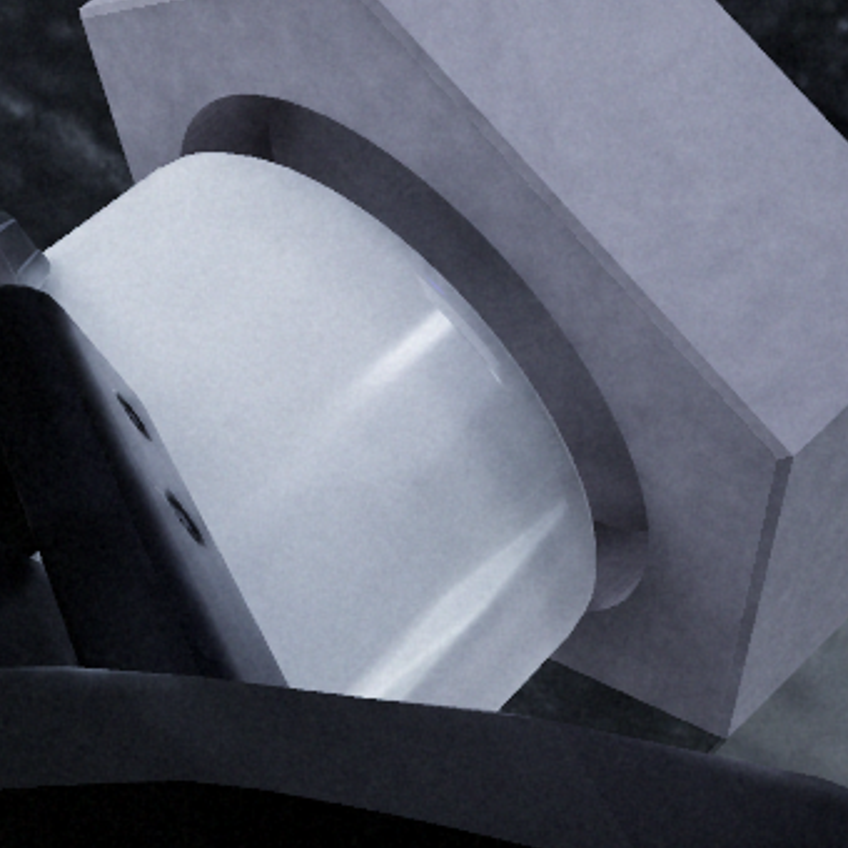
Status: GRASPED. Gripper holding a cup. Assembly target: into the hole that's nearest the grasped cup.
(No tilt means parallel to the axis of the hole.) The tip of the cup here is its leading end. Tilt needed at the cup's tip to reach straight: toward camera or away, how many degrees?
Toward, 3.4°

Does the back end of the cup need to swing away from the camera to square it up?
Yes

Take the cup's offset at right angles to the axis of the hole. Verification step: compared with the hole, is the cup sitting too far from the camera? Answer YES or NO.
YES

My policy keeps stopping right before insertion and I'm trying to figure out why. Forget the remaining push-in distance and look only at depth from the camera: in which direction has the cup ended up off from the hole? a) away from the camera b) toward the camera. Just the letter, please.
a
